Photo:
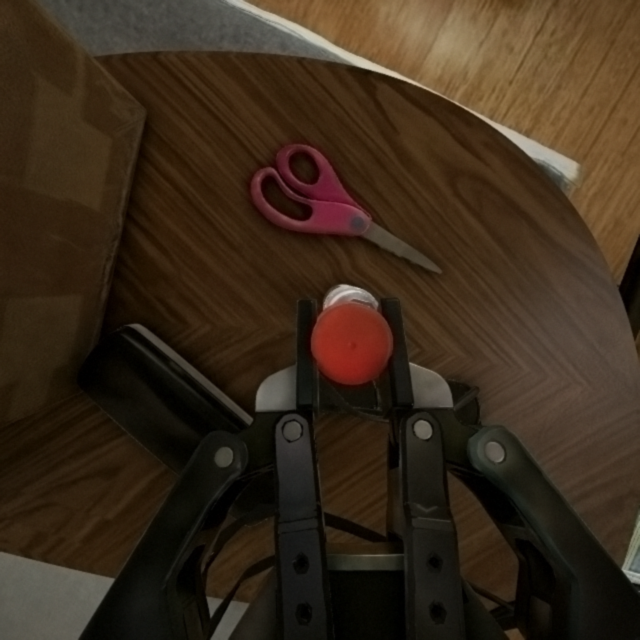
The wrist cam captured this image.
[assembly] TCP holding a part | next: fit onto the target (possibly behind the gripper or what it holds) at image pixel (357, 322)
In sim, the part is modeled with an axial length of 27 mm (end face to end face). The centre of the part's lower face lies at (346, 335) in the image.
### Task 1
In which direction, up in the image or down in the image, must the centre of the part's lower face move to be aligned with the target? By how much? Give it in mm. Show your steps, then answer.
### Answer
Leading end at (346, 335), target at (357, 322)
Gap along the axis ≈ 3.4 mm
Pushed straight on, it lands at (346, 333)
Its miss has a component of 11.4 px down in the image
Scale that way ≈ 2.49 px/mm
Offset = 11.4 / 2.49 = 4.6 mm
So: 4.6 mm up
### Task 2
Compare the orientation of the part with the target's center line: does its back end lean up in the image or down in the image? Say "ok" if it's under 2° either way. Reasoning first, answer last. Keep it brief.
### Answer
Leading end at (346, 335)
20 mm back along its center line: (350, 342)
If it were straight, that would be at (351, 345)
The difference has a component of 2.8 px up in the image
At about 2.98 px/mm, that's 2.8 / 2.98 = 0.9 mm
Its back end leans asin(0.9 / 20) = 3° that way, so its leading end points down in the image
So: Up
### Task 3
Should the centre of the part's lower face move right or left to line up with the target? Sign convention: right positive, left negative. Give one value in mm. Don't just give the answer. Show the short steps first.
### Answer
Leading end at (346, 335), target at (357, 322)
Gap along the axis ≈ 3.4 mm
Pushed straight on, it lands at (346, 333)
Its miss has a component of 10.7 px left
Scale that way ≈ 2.51 px/mm
Offset = 10.7 / 2.51 = 4.3 mm
So: +4.3
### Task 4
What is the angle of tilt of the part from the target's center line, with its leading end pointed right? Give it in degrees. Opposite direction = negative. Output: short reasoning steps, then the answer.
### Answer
Leading end at (346, 335)
20 mm back along its center line: (350, 342)
If it were straight, that would be at (351, 345)
The difference has a component of 0.7 px left
At about 3.03 px/mm, that's 0.7 / 3.03 = 0.2 mm
Its back end leans asin(0.2 / 20) = 1° that way, so its leading end points right
So: +1
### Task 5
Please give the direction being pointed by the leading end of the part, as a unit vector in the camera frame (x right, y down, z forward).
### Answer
[0.01, -0.08, 1.00]
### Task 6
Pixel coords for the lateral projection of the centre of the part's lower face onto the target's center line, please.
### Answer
(358, 323)
